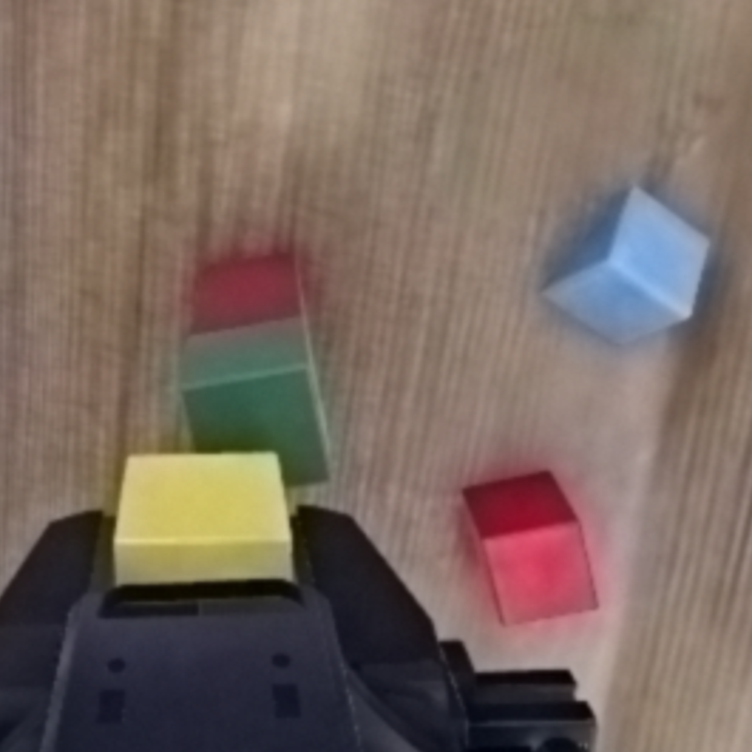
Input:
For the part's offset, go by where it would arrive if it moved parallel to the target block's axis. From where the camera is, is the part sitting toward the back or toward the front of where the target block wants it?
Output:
back
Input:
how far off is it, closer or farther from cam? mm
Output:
farther, 7 mm
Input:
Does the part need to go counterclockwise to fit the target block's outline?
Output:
Yes
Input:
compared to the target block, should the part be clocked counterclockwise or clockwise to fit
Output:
counterclockwise
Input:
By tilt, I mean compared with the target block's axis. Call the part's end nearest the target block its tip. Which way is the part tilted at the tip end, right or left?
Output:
Left
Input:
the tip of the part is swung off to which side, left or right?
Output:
left
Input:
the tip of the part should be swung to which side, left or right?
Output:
right
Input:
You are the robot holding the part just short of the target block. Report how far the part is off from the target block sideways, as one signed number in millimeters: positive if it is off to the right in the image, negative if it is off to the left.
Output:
-10 mm
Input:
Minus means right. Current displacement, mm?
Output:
10 mm
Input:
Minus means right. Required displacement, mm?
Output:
-10 mm
